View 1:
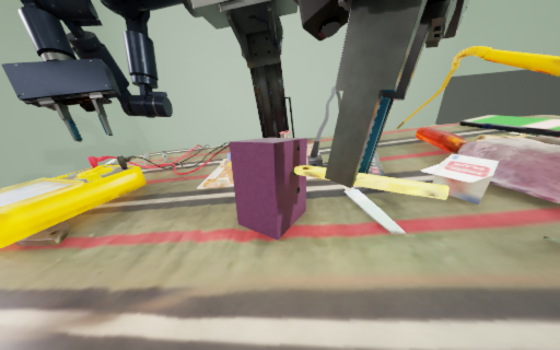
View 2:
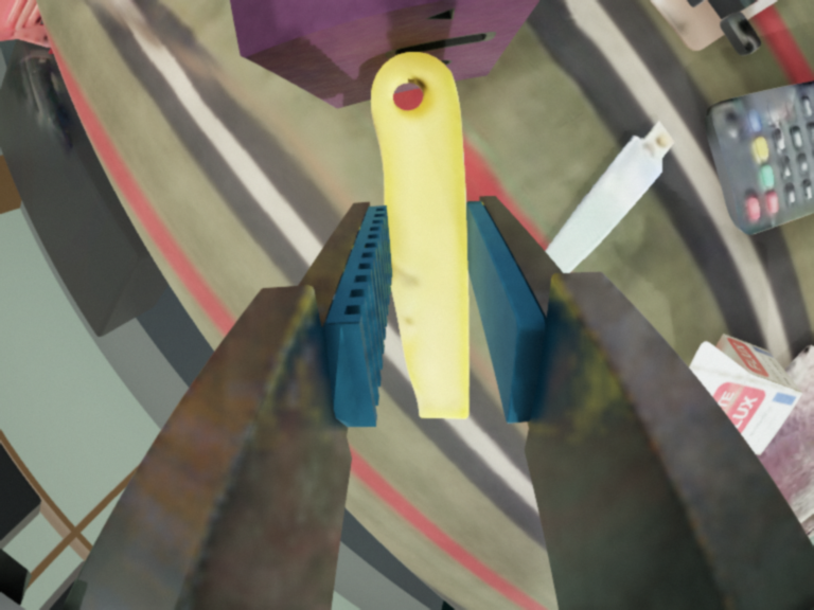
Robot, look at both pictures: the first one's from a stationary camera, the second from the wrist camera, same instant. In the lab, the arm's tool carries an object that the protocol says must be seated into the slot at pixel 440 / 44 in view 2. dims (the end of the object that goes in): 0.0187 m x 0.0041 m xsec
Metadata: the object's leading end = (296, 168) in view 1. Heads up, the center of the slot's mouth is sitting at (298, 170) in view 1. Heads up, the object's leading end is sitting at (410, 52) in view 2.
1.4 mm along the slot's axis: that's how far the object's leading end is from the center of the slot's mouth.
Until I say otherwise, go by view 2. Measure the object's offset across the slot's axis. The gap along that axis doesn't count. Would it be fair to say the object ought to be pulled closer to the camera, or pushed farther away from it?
pushed
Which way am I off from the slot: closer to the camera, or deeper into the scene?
Closer to the camera.
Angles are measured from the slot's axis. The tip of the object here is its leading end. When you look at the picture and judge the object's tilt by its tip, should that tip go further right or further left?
The tip should go further left.
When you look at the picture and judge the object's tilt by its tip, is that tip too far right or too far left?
The tip is too far right.
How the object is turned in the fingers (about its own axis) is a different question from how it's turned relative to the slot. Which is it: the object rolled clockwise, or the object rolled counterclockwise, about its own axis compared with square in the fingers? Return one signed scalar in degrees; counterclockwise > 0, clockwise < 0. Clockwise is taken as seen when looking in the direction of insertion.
1
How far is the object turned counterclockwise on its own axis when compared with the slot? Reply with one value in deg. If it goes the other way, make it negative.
0
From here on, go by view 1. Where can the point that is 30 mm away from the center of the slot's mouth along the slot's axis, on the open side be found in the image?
(333, 174)
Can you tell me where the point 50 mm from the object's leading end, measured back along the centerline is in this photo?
(361, 179)
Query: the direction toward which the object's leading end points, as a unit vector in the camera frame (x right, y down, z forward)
[-0.77, -0.16, 0.62]
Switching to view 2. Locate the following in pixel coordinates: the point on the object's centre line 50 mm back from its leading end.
(431, 275)
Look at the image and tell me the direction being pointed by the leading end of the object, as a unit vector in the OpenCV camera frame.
[-0.10, -0.94, -0.33]
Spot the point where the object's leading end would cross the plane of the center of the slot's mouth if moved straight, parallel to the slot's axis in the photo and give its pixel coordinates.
(408, 47)
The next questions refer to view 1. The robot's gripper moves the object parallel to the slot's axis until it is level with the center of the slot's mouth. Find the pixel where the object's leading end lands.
(294, 168)
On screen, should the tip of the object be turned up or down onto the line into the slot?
down
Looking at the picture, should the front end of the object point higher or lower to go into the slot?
lower
